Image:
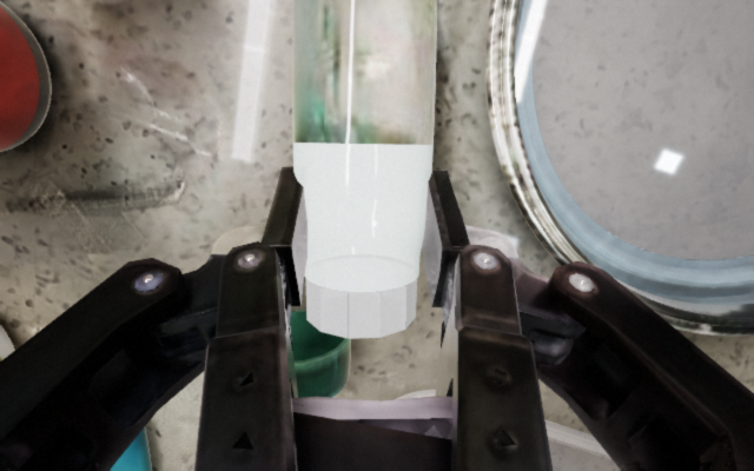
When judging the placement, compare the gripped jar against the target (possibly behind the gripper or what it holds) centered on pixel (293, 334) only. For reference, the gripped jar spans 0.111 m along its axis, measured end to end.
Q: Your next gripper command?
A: Shift the gripped jar 2.4 cm left and 1.1 cm away from the camera. Then guide it straight in.
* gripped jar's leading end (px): (361, 312)
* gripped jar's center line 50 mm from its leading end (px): (362, 160)
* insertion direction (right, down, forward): [-0.02, 0.97, 0.22]
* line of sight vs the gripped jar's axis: 65 deg
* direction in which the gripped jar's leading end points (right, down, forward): [-0.01, 0.97, 0.24]
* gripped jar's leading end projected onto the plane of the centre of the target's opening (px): (360, 346)
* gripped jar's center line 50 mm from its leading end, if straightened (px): (363, 160)
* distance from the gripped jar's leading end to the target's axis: 2.6 cm
